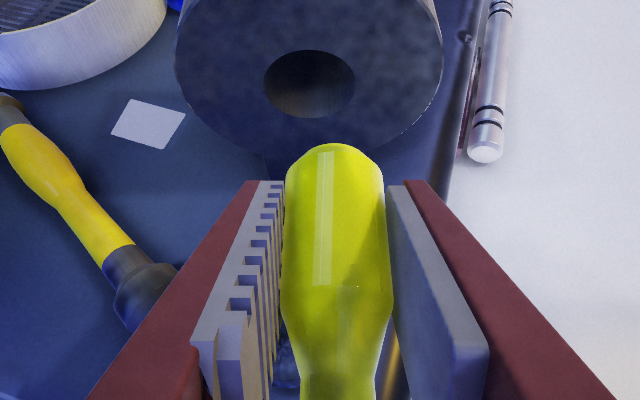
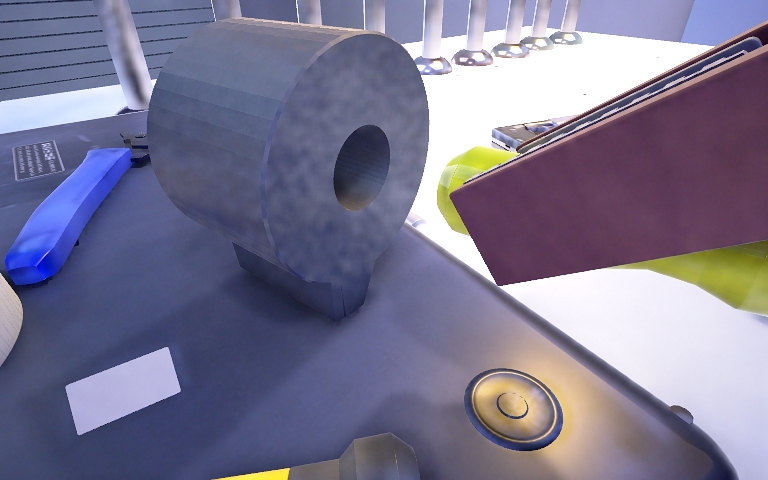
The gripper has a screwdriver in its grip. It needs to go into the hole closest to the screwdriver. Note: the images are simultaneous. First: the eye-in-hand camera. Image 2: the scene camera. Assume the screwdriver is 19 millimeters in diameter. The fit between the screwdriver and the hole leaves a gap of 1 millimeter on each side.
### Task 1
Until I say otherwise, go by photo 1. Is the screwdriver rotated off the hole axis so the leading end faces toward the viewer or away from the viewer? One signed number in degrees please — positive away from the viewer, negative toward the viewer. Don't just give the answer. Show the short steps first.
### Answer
If it were straight, the screwdriver would be seen about 55° from end-on
It's seen about 52° from end-on
Its back end leans 55 - 52 = 3° toward the viewer, so its leading end points away from the viewer
=> 3
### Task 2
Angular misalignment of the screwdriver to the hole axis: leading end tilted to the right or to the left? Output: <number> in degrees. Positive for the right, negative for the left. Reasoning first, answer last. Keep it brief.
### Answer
Leading end at [333, 163]
30 mm back along its center line: [336, 312]
If it were straight, that would be at [339, 314]
The difference has a component of 2.5 px to the left
At about 6.16 px/mm, that's 2.5 / 6.16 = 0.4 mm
Its back end leans asin(0.4 / 30) = 1° that way, so its leading end points to the right
=> 1
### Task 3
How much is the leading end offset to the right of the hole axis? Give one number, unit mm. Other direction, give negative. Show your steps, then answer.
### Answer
Leading end at [333, 163], hole at [309, 87]
Gap along the axis ≈ 21.3 mm
Pushed straight in, it lands at [330, 86]
Its miss has a component of 20.5 px to the right
Scale that way ≈ 4.42 px/mm
Offset = 20.5 / 4.42 = 4.6 mm
=> 4.6
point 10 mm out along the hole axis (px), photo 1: [309, 121]
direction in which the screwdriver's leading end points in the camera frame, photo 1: [0.00, -0.84, 0.54]
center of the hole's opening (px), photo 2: [363, 169]
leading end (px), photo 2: [451, 185]
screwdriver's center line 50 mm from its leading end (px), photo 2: [732, 258]
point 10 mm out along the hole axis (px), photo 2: [397, 179]
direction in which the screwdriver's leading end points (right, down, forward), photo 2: [-0.78, -0.30, 0.54]
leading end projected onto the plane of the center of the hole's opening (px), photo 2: [375, 162]
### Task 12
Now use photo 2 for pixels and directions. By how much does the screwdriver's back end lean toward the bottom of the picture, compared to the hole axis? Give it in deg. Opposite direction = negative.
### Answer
-2
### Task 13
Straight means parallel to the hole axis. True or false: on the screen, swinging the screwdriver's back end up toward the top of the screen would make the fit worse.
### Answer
True
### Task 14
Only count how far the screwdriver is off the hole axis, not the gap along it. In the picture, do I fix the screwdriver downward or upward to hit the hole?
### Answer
Fix it downward in the picture.
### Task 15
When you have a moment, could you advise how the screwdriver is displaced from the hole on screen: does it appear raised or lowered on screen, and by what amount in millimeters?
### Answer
Raised, 2.3 mm
